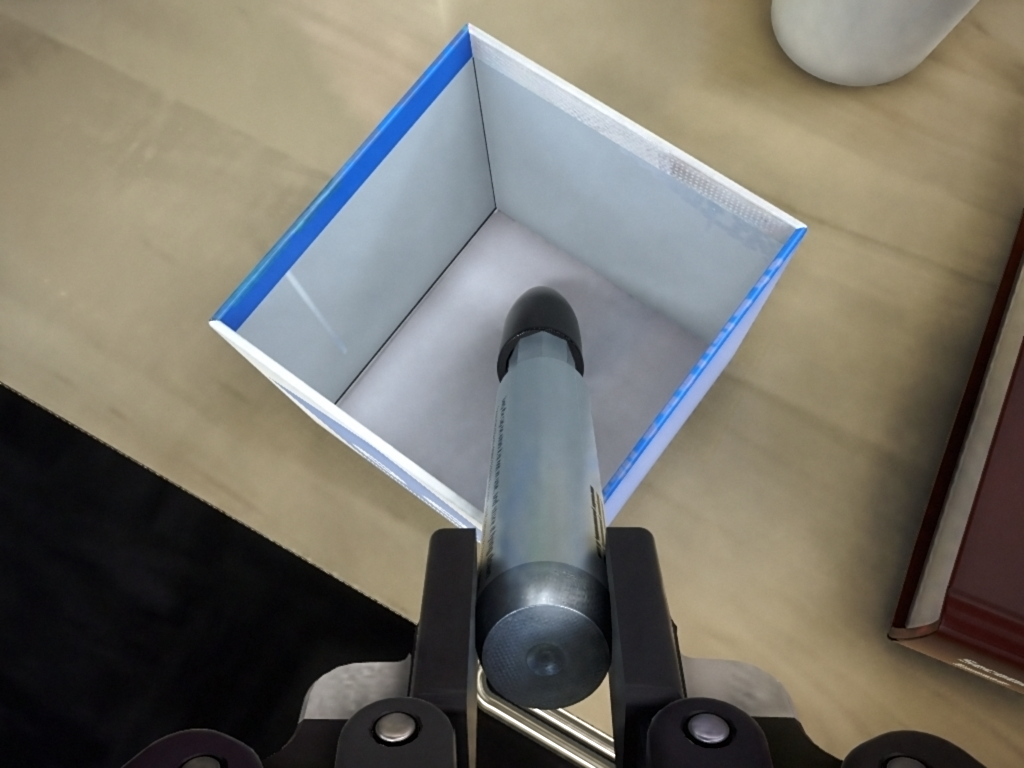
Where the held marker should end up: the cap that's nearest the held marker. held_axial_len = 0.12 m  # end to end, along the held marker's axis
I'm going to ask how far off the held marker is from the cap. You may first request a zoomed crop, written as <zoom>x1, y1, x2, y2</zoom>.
<zoom>450, 280, 690, 520</zoom>
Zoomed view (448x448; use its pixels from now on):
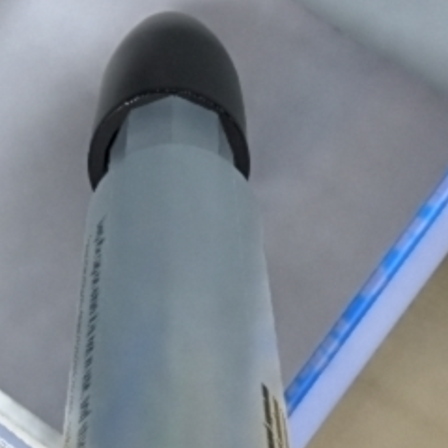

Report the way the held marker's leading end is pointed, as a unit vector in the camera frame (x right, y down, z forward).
[0.03, -0.37, 0.93]

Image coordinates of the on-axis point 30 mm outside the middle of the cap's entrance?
(166, 259)

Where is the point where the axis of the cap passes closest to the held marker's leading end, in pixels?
(168, 171)

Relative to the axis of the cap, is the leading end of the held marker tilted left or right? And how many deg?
0°

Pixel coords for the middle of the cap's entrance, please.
(168, 167)

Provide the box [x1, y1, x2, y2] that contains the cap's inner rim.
[103, 105, 234, 227]

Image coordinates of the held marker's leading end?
(171, 152)

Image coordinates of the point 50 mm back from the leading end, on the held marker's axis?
(171, 312)

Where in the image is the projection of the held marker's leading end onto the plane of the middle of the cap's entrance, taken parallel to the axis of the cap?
(171, 148)

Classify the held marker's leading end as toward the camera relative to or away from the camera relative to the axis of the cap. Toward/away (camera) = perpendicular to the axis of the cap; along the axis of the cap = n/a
toward

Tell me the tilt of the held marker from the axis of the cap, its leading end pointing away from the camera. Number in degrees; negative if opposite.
1

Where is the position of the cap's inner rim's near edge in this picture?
(170, 104)
